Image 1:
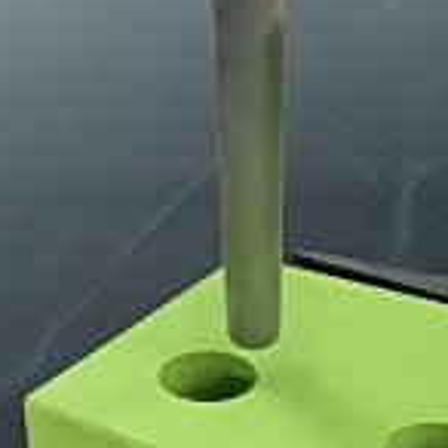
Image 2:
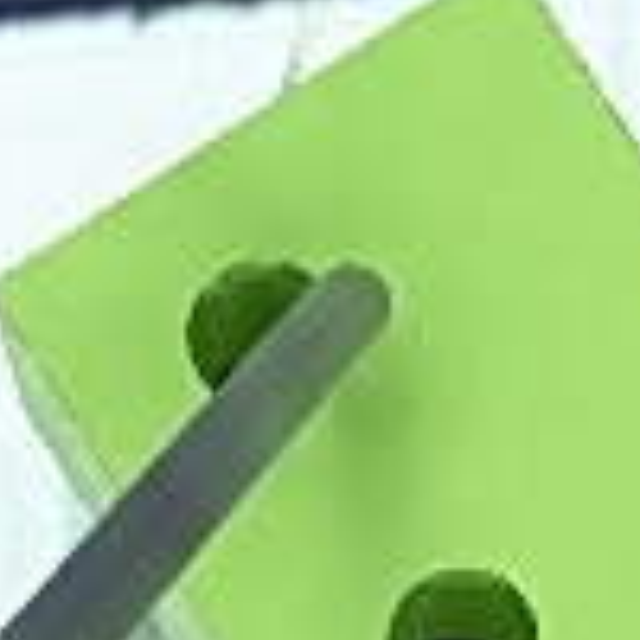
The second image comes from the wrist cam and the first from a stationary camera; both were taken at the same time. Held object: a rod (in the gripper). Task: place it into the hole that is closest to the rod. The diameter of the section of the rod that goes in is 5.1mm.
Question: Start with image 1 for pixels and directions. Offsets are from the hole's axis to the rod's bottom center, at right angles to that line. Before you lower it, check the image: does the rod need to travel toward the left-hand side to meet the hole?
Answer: Yes
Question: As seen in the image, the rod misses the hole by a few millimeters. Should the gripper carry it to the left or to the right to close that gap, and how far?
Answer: To the left, 4 mm
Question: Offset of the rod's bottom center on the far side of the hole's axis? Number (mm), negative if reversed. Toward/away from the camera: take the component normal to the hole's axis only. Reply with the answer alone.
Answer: +3
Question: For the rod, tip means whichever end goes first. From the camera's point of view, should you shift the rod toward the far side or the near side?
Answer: The near side
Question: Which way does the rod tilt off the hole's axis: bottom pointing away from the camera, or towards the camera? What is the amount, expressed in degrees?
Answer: away, 24°
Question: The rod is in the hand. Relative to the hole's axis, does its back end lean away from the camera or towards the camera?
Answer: towards
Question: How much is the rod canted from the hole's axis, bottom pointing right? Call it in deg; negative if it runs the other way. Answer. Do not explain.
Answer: 0
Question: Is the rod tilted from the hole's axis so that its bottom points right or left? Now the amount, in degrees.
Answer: 0°
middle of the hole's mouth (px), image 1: (207, 375)
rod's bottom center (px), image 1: (253, 329)
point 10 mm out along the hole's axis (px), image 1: (203, 277)
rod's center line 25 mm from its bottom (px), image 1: (252, 128)
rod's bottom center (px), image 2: (350, 305)
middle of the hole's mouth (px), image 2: (262, 334)
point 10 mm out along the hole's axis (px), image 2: (260, 303)
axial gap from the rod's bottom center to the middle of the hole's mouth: 3 mm
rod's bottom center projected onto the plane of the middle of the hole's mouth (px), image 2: (350, 314)
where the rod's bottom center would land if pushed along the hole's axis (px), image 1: (254, 358)
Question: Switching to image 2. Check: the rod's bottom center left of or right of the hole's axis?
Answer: right
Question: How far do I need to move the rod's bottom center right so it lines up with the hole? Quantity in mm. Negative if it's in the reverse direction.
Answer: -5
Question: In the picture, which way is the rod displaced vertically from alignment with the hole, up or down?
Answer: Up
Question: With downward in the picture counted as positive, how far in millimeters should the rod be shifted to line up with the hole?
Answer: +1 mm
